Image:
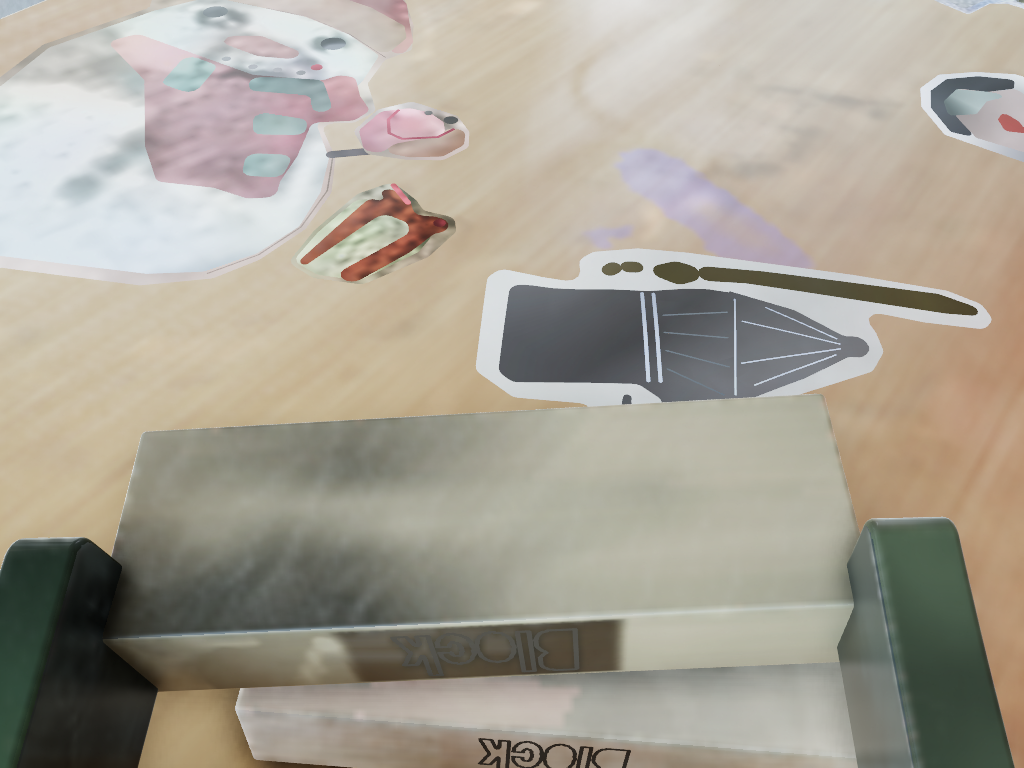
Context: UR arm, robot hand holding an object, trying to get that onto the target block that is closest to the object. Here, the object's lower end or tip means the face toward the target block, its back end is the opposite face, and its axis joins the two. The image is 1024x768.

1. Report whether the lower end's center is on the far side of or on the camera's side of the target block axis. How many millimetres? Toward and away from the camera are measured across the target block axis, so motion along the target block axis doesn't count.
camera's side, 0.7 mm

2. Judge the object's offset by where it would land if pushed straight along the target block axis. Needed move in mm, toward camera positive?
-0.7 mm

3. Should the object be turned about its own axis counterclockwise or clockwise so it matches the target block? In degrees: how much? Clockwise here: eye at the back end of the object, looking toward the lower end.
clockwise, 5 deg

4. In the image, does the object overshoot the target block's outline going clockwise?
No.

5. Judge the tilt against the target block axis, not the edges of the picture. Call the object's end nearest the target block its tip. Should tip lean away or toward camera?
toward

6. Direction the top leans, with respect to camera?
Toward the camera.

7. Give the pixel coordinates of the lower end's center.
[489, 573]

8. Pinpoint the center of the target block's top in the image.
[555, 640]

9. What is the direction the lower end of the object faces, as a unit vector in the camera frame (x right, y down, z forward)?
[0.07, 0.60, 0.80]

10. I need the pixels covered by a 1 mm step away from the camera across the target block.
7.3

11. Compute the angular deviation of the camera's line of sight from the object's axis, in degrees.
27 deg

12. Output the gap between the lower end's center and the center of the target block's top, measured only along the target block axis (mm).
15.1 mm

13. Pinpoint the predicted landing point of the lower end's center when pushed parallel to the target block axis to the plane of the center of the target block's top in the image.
[487, 639]
